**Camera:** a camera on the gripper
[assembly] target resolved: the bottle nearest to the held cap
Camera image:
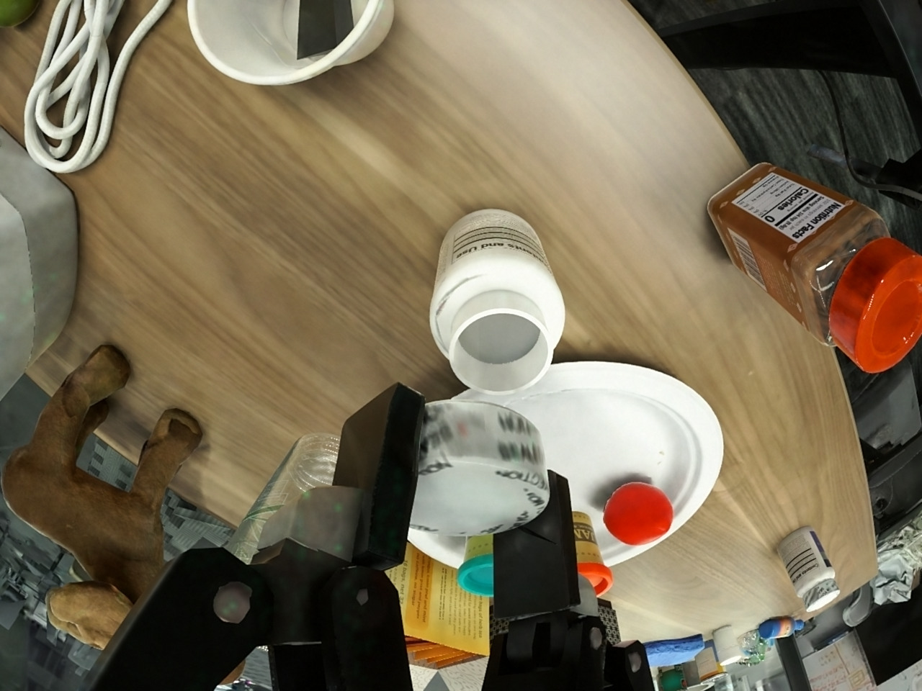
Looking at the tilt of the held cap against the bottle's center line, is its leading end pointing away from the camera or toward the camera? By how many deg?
Toward, 12°

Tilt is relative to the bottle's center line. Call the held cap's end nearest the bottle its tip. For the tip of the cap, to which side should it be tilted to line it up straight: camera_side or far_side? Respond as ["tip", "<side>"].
["tip", "far_side"]

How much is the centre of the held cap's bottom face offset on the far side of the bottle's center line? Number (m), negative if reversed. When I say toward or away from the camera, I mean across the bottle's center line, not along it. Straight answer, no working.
0.0031

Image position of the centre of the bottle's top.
[501, 354]

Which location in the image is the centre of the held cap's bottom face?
[462, 445]

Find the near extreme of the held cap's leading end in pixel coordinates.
[456, 395]

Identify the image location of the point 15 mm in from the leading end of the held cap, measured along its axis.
[461, 501]

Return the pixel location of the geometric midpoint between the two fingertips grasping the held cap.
[465, 442]

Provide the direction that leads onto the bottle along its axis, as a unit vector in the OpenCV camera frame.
[0.02, -0.54, 0.84]

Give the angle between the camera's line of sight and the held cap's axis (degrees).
57°

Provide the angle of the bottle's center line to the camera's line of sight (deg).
34°

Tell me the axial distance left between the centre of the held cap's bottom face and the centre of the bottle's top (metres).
0.0343 m

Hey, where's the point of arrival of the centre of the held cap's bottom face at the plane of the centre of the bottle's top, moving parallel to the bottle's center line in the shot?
[464, 364]

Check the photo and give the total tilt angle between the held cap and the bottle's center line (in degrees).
12°
